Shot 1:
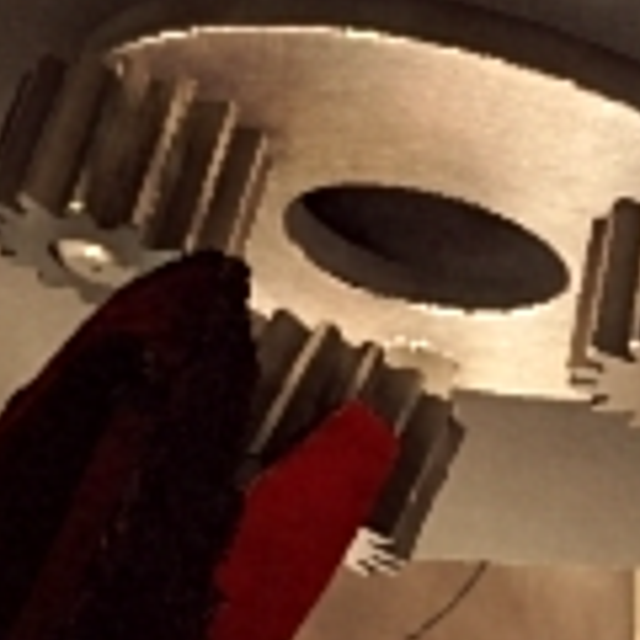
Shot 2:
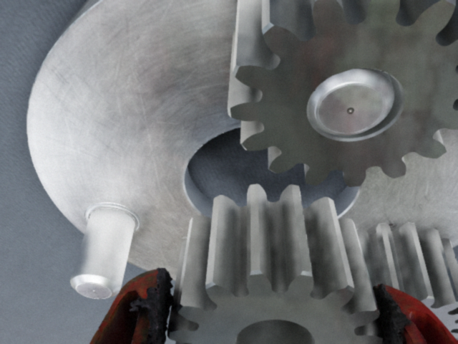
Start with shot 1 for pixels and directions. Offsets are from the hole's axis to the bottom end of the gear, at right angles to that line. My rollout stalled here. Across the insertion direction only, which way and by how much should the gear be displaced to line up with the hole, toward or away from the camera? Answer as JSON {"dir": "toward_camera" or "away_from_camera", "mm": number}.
{"dir": "away_from_camera", "mm": 0.8}

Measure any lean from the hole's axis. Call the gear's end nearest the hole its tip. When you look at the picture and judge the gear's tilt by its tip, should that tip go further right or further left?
The tip should go further left.

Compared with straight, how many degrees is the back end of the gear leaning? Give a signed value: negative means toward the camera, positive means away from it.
-4.3°

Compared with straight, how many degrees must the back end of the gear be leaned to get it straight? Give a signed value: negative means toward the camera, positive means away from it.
+4.3°

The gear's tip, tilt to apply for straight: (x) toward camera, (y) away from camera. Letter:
x

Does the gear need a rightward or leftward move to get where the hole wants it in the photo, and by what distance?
Rightward, 7.4 mm

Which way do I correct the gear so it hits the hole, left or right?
right
